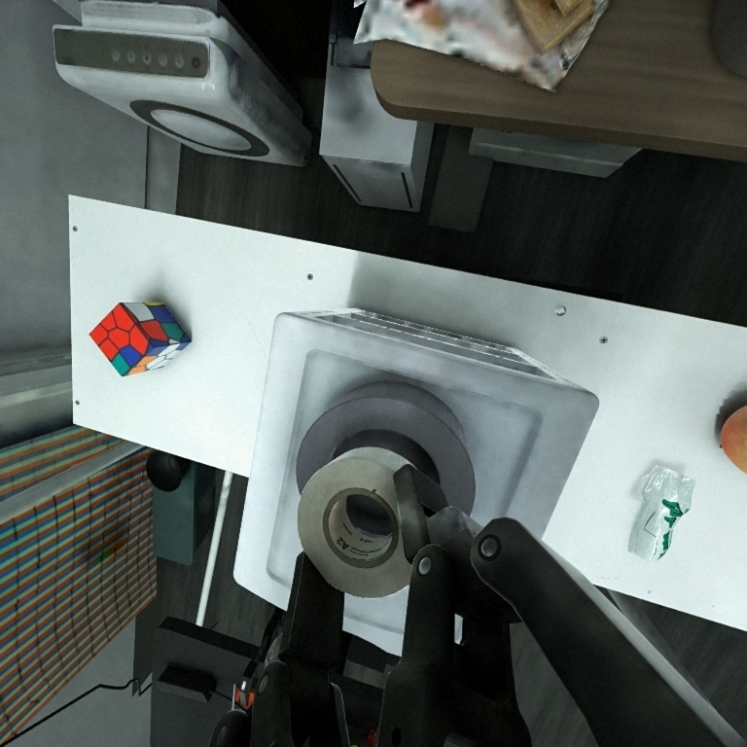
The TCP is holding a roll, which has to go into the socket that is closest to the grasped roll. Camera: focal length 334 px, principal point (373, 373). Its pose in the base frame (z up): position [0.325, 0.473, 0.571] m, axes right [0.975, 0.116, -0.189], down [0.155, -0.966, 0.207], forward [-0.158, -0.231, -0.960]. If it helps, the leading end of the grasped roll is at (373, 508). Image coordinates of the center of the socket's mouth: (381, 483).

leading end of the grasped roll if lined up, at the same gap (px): (373, 506)

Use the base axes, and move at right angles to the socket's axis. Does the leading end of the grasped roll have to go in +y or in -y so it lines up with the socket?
+y

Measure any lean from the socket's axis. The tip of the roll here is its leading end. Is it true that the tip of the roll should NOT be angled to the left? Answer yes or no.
no

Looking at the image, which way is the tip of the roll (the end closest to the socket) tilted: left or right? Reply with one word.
right
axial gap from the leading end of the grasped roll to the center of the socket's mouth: 19 mm

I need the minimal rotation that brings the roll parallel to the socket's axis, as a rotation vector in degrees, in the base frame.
[11, 6, 0]

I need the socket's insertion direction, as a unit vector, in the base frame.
[0.00, 0.00, -1.00]
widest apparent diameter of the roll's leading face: 127 px
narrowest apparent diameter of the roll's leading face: 113 px
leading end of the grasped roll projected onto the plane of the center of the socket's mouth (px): (380, 485)

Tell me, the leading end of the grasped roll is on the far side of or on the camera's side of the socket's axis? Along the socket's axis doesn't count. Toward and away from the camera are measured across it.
far side
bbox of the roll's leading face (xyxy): [317, 447, 435, 570]
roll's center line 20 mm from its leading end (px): (359, 528)

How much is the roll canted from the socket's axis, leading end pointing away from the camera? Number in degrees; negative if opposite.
10

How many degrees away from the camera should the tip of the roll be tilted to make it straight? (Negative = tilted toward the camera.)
-10°
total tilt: 13 degrees
